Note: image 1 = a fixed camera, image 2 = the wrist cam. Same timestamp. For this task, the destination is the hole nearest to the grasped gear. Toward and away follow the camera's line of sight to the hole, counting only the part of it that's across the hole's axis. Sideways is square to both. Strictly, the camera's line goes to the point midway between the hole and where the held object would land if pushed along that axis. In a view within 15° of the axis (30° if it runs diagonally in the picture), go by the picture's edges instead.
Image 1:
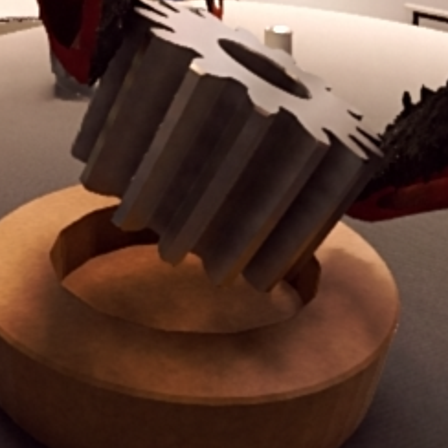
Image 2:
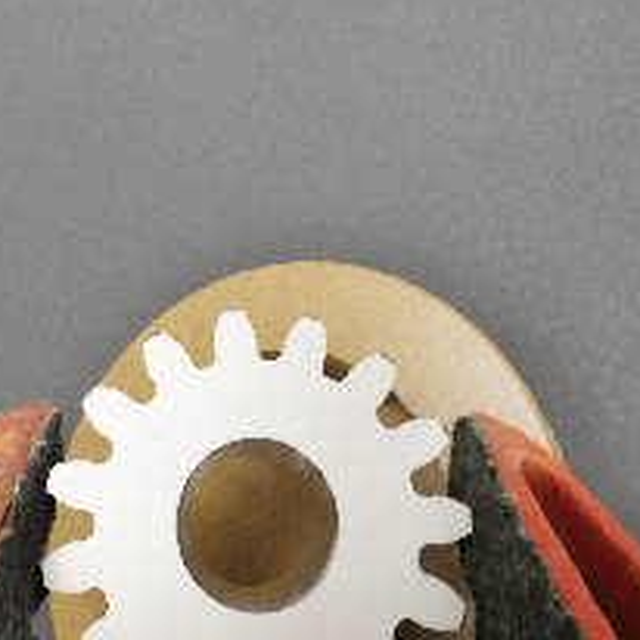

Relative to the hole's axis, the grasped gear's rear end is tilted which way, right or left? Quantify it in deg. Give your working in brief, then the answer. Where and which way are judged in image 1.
Leading end at [190, 196]
20 mm back along its center line: [249, 96]
If it were straight, that would be at [192, 76]
The difference has a component of 56.6 px right
At about 6.59 px/mm, that's 56.6 / 6.59 = 8.6 mm
Its rear end leans asin(8.6 / 20) = 25° that way, so its leading end points left
=> right, 25°
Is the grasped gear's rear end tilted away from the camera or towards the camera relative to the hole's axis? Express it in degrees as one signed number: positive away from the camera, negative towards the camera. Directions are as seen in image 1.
-7
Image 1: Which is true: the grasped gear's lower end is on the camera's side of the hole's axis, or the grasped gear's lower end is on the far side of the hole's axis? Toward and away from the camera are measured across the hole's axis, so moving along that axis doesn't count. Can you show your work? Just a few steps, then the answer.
Image 1: leading end at [190, 196], hole at [186, 252]
Image 2: leading end at [247, 519], hole at [277, 521]
Let g be the gap along the axis, d the offset away from image 1's camera, and s the offset to the right in image 1
s ≈ 0.1 mm
In image 1 it looks 9.0 mm out along the axis: 0.89 g + 0.46 d = 9.0
In image 2 it looks 0.7 mm across the axis (down is positive): -0.96 d - 0.27 s = 0.7
Solving: g = 10.5 mm, d = -0.8 mm
=> camera's side
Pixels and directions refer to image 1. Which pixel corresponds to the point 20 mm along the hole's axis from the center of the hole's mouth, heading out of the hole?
[191, 140]
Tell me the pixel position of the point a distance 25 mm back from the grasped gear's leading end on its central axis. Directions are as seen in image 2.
[257, 522]
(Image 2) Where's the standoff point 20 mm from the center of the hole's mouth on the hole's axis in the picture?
[214, 504]
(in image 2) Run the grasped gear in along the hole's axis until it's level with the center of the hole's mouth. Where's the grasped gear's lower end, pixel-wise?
[278, 527]
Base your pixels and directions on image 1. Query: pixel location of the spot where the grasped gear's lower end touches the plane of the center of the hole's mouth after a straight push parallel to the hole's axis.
[187, 254]
